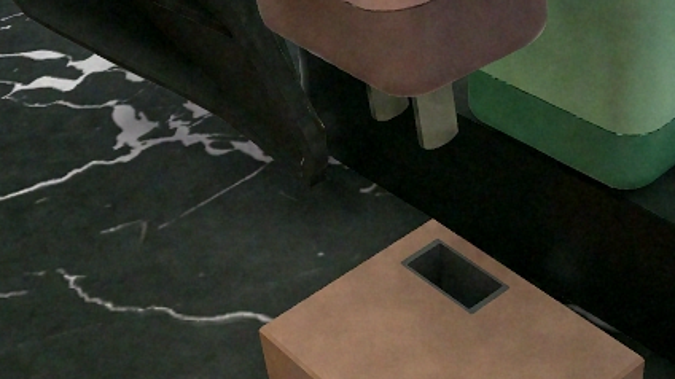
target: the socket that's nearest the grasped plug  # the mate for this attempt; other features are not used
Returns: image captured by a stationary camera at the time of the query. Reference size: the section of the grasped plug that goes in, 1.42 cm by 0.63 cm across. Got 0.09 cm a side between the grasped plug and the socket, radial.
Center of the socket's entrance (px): [454, 275]
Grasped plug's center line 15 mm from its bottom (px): [400, 39]
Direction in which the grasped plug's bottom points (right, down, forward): [0.20, 0.78, 0.59]
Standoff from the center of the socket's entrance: 35.1 mm
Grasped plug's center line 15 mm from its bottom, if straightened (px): [409, 44]
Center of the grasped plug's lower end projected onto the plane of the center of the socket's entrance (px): [426, 295]

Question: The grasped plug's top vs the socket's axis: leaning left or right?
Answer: Left

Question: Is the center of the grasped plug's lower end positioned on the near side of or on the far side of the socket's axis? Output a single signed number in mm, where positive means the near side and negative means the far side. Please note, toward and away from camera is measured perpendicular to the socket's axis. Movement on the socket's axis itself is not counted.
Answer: 4.9

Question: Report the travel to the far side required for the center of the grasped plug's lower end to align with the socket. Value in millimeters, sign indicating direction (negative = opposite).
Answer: 4.9

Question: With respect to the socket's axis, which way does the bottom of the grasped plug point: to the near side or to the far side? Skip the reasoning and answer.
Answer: Near side

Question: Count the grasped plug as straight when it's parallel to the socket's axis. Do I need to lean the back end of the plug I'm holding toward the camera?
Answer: Yes.

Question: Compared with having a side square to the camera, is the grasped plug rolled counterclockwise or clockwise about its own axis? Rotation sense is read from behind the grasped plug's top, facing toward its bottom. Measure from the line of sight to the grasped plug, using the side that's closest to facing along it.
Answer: Counterclockwise

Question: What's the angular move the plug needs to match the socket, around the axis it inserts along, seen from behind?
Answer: 6.1 degrees counterclockwise

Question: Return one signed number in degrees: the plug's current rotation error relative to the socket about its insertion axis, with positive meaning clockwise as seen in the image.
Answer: 6.1
